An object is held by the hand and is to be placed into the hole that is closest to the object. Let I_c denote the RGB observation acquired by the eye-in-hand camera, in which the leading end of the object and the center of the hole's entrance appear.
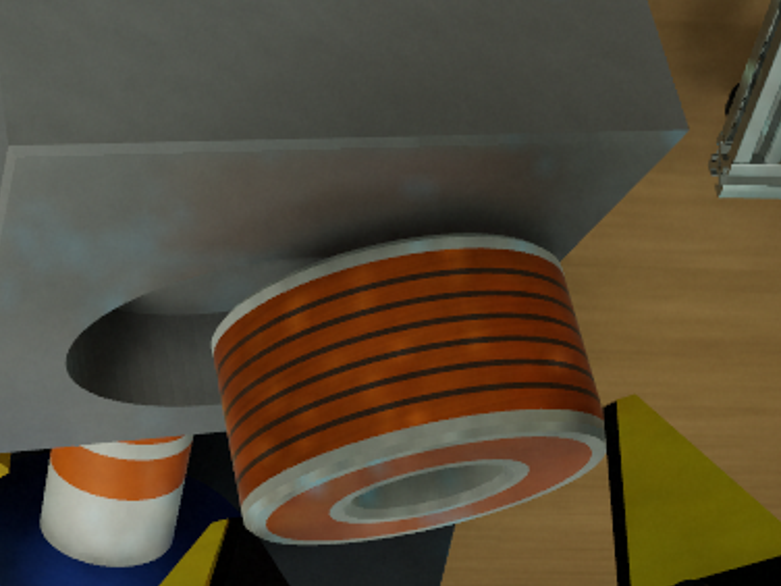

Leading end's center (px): (386, 310)
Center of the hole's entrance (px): (256, 339)
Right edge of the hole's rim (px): (440, 301)
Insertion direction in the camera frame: [-0.20, -0.91, 0.36]
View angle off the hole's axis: 69.5°
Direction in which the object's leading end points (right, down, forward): [-0.20, -0.91, 0.36]
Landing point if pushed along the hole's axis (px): (383, 298)

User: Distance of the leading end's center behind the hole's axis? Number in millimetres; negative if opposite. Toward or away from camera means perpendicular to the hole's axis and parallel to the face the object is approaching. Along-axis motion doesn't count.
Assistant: -5.1

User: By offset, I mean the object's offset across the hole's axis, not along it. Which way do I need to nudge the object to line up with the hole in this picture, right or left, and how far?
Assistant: Left, 16.7 mm

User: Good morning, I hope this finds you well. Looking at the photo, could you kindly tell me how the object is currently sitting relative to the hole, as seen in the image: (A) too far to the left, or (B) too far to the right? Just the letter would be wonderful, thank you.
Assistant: B
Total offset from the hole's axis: 17.5 mm
